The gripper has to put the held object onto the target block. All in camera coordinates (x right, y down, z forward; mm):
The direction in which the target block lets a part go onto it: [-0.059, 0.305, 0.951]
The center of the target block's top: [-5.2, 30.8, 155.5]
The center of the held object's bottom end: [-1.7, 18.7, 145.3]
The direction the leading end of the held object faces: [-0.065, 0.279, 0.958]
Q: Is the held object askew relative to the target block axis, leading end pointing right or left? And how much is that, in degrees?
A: 0°

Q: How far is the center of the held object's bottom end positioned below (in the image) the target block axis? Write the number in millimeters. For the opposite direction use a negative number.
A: -8.4

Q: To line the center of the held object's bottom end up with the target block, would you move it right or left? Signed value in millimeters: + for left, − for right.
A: 2.7

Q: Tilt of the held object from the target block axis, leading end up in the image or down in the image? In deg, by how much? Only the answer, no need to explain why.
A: up, 2°
